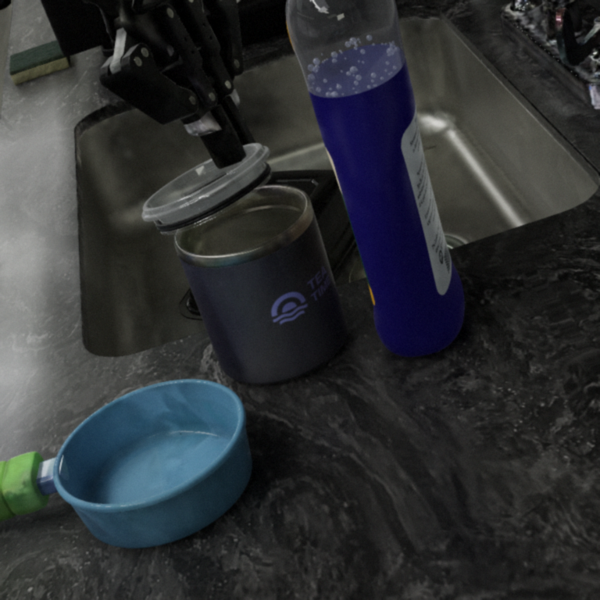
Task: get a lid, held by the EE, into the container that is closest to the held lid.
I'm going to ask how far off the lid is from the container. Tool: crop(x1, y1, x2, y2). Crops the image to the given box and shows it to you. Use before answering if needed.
crop(60, 80, 360, 380)
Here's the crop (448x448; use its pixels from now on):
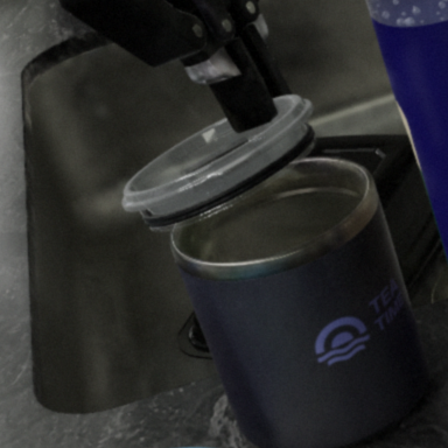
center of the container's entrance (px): (270, 208)
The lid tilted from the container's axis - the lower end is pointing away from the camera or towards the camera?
towards
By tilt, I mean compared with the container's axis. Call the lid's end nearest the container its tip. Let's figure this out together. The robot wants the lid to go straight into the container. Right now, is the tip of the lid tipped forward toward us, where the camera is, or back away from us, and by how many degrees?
Forward toward us, 12.6 degrees.
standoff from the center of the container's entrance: 17 mm
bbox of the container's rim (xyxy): [176, 159, 365, 260]
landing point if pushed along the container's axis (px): (246, 220)
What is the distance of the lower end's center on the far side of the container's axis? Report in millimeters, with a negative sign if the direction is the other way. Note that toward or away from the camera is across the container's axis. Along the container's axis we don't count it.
-3
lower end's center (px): (233, 183)
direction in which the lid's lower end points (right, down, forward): [0.46, 0.84, 0.29]
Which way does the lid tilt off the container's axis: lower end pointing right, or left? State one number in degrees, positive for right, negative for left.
9.6
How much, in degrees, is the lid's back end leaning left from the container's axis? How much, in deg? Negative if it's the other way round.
9.6
